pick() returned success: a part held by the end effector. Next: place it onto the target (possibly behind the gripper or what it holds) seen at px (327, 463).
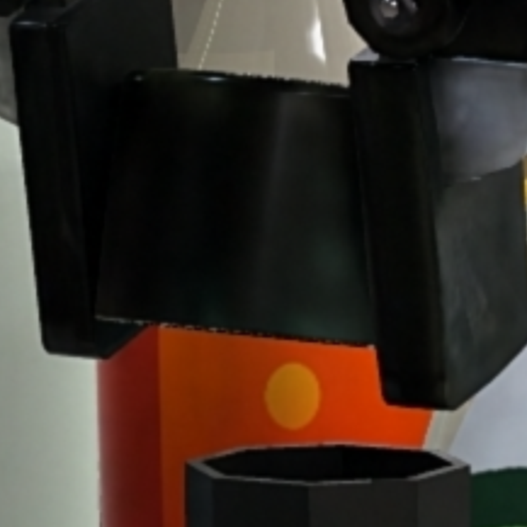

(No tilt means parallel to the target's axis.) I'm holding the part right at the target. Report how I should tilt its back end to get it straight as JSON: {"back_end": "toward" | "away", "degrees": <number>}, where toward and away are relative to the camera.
{"back_end": "toward", "degrees": 7}

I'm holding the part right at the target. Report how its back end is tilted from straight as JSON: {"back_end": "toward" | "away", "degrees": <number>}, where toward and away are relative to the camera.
{"back_end": "away", "degrees": 7}

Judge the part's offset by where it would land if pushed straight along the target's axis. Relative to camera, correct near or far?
Near

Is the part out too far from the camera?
Yes

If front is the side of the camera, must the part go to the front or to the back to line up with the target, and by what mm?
To the front, 3 mm.

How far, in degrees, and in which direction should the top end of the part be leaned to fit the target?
7° to the left

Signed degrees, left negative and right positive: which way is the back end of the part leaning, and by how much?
+7°

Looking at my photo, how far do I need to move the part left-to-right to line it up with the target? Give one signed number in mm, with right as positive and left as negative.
+7 mm
